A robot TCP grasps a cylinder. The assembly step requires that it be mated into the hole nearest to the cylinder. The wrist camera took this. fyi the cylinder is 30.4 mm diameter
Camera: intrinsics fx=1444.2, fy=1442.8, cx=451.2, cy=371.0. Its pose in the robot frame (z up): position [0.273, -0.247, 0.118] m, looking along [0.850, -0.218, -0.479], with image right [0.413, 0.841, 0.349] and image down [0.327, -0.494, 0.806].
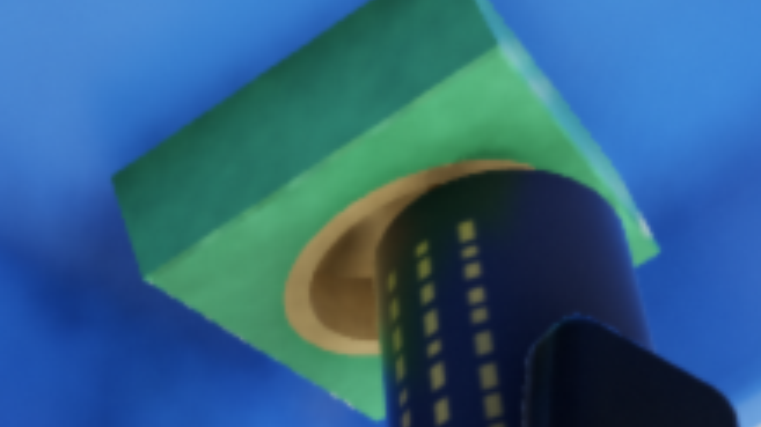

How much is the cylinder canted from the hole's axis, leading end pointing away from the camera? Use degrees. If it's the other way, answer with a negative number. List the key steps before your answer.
If it were straight, the cylinder would be seen about 58° from end-on
It's seen about 46° from end-on
Its back end leans 58 - 46 = 12° toward the camera, so its leading end points away from the camera
So: 12

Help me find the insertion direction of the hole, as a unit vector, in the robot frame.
[0.00, 0.00, -1.00]

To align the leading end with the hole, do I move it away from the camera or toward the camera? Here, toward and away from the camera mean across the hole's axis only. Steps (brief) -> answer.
Leading end at (499, 258), hole at (429, 264)
Gap along the axis ≈ 6.7 mm
Pushed straight in, it lands at (479, 216)
Its miss has a component of 22.8 px toward the camera
Scale that way ≈ 4.47 px/mm
Offset = 22.8 / 4.47 = 5.1 mm
So: away

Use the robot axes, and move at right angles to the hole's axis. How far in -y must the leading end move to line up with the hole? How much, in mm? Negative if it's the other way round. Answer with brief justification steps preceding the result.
Move right ≈ -8.0 mm, along [0.21, 0.98, 0.00]
Move away from the camera ≈ 5.1 mm, along [0.98, -0.21, 0.00]
y: -8.0 × 0.98 + 5.1 × -0.21 = -8.9 mm
So: 8.9

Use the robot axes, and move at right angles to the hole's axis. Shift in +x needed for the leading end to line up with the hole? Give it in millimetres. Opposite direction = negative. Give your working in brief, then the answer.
Move right ≈ -8.0 mm, along [0.21, 0.98, 0.00]
Move away from the camera ≈ 5.1 mm, along [0.98, -0.21, 0.00]
x: -8.0 × 0.21 + 5.1 × 0.98 = 3.3 mm
So: 3.3

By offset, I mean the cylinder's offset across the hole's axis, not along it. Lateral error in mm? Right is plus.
8.0 mm

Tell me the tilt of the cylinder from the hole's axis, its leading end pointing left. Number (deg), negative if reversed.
-12

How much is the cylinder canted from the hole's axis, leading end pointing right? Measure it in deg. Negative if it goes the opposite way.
12
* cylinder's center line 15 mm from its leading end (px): (515, 353)
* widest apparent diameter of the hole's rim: 252 px
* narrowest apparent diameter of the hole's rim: 137 px
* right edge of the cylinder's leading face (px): (623, 222)
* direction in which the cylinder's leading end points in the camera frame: [-0.10, -0.76, 0.64]
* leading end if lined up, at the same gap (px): (448, 306)
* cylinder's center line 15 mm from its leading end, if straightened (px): (547, 359)
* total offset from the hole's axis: 9.5 mm
